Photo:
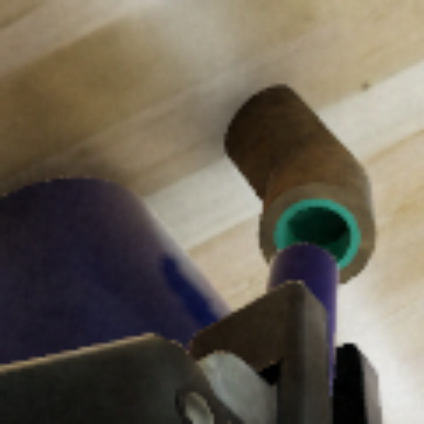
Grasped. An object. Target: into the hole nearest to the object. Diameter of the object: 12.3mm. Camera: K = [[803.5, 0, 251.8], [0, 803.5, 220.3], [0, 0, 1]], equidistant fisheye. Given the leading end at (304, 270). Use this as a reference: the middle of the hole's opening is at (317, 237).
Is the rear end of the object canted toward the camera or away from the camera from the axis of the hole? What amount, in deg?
Hard to tell from this view: somewhere between 10° toward and 23° away. A closer look or another angle would help.
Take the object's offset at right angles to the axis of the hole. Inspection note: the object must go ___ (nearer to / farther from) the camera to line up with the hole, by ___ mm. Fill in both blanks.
Farther from, 4.9 mm
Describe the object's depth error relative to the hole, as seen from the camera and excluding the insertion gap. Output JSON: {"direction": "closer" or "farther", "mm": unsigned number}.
{"direction": "closer", "mm": 4.9}
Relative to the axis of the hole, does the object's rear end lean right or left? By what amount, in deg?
Unclear from this view: somewhere between 29° left and 4° right. I'd look again from closer, or from another side.
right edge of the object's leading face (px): (338, 272)
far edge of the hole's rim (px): (315, 268)
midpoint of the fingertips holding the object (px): (281, 355)
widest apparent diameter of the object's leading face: 69 px
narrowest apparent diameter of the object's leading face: 56 px
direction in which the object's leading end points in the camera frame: [0.11, -0.54, 0.83]
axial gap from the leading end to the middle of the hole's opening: 24.2 mm
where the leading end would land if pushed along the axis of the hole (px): (308, 215)
